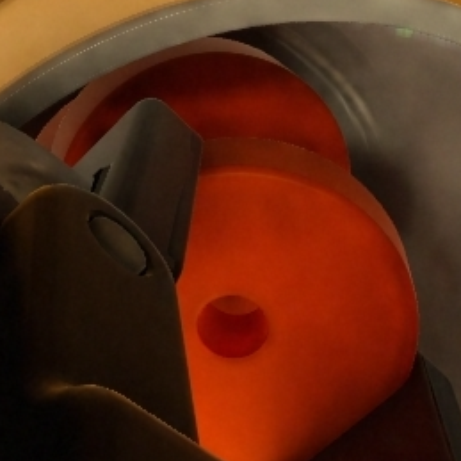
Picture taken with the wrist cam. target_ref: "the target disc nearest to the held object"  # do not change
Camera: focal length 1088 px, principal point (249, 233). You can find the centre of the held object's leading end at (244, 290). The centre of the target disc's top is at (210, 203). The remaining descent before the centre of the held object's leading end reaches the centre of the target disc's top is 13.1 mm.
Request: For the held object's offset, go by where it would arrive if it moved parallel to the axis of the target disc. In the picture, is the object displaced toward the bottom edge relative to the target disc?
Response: Yes

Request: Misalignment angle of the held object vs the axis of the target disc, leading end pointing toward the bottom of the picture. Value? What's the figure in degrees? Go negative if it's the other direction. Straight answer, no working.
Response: -1

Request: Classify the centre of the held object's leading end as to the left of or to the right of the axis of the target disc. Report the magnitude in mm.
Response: right, 0.4 mm

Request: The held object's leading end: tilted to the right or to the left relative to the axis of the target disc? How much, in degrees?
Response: right, 18°

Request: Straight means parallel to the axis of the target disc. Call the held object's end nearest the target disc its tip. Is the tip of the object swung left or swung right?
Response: It's swung right.
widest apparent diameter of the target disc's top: 307 px
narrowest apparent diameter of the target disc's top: 274 px
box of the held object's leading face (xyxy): [80, 134, 409, 429]
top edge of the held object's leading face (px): (244, 132)
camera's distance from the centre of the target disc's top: 13.1 cm
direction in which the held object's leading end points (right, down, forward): [0.02, -0.40, 0.91]
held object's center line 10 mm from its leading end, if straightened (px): (271, 331)
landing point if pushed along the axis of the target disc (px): (214, 245)
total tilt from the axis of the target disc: 18°
